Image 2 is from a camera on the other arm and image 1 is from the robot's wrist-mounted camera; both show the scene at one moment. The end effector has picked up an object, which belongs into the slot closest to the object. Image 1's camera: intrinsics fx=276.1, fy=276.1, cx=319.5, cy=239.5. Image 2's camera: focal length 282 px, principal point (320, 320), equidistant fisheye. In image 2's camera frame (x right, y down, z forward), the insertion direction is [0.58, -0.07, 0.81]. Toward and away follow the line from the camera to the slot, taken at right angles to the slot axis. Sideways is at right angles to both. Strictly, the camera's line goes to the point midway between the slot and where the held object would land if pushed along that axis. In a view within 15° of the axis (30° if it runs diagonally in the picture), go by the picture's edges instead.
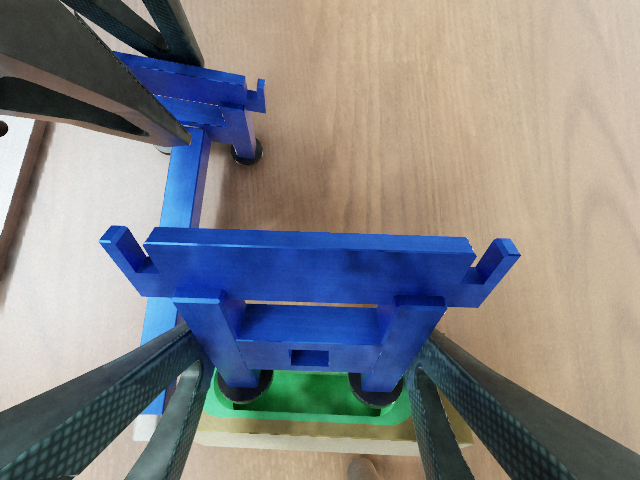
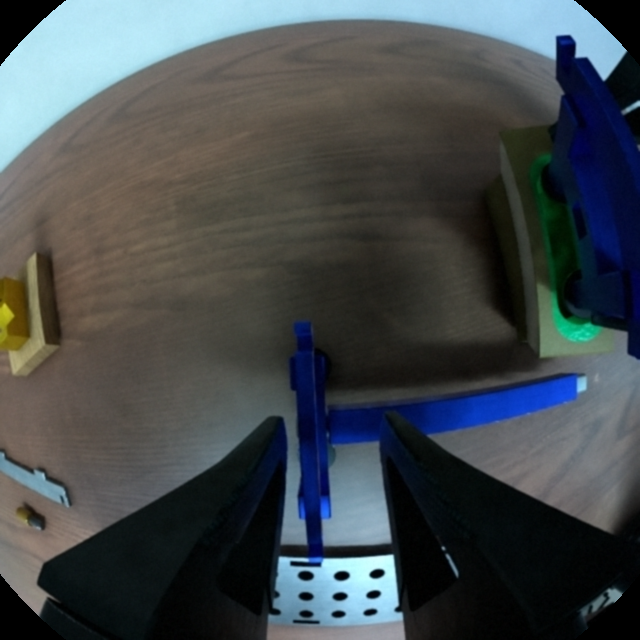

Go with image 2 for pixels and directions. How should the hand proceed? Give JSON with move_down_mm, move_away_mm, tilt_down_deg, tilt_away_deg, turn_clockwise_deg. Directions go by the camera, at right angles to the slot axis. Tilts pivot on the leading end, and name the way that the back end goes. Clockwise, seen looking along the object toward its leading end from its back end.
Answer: {"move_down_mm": 1.6, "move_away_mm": -1.0, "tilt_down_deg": 1, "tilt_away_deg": 2, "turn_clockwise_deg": 1}
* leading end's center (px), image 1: (310, 376)
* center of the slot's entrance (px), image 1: (306, 378)
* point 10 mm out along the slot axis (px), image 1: (305, 371)
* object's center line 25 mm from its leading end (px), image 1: (310, 351)
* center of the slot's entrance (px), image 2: (572, 242)
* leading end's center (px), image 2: (574, 237)
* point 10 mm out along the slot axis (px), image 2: (578, 238)
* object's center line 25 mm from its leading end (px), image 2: (587, 225)
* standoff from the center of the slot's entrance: 4.0 mm
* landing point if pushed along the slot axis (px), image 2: (572, 238)
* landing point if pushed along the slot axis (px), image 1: (310, 379)
